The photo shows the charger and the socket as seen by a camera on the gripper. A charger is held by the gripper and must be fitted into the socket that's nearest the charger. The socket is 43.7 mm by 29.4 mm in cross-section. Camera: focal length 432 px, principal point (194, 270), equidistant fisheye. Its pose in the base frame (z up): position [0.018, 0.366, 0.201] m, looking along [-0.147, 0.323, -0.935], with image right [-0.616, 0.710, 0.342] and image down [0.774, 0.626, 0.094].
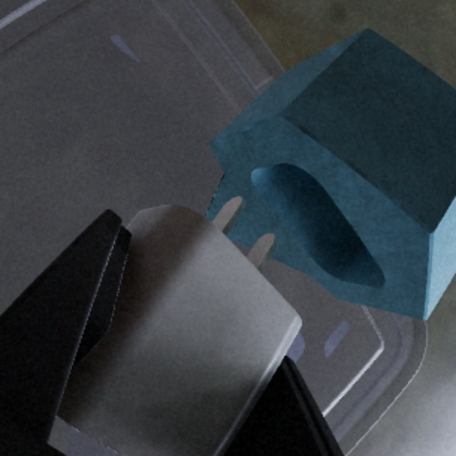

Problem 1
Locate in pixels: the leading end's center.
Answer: (256, 217)
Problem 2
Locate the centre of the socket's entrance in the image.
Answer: (318, 229)
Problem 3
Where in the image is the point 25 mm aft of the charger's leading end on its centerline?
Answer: (198, 304)
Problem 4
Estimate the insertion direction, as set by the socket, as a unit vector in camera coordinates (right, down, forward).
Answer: [0.66, -0.73, 0.17]
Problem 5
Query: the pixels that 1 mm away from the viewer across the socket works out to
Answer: 1.6
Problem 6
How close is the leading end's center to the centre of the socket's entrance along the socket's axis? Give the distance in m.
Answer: 0.0128 m
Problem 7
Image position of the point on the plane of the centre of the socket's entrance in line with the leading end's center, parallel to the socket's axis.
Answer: (288, 180)
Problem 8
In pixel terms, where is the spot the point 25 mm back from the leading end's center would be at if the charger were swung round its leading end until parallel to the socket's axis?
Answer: (184, 296)
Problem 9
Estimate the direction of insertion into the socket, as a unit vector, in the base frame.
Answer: [-1.00, 0.07, 0.00]
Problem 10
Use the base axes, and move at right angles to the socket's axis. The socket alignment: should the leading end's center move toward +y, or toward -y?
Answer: +y
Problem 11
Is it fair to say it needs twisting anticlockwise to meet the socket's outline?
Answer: Yes
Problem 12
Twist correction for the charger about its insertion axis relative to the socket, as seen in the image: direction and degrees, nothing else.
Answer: counterclockwise 7°
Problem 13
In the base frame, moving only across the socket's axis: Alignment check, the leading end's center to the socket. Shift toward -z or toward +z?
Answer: -z
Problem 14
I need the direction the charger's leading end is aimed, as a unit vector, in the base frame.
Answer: [-0.99, -0.01, -0.17]
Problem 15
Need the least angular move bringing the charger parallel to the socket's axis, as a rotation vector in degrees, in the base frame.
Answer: [1, 10, -5]
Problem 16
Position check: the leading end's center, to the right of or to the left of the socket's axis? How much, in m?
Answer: 0.0136 m left
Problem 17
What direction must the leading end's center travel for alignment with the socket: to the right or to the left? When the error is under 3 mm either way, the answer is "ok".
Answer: Right
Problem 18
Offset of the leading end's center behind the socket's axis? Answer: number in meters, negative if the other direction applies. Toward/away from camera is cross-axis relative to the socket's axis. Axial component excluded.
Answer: -0.0104
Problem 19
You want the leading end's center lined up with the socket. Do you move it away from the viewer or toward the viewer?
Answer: Away
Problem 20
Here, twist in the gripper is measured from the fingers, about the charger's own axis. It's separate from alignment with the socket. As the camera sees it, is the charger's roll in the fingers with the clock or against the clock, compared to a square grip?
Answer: with the clock
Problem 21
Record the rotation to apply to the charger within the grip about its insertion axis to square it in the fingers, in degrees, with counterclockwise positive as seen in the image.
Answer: +10°
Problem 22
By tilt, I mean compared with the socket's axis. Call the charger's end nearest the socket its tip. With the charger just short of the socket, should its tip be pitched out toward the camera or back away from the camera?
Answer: Out toward the camera
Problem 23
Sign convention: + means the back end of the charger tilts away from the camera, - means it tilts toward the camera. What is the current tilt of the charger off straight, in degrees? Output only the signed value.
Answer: -7
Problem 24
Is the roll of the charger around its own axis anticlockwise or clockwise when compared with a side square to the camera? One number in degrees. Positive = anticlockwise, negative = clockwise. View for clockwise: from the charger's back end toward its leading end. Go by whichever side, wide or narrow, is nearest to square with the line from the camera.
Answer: -31
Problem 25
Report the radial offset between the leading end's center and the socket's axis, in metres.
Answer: 0.0171
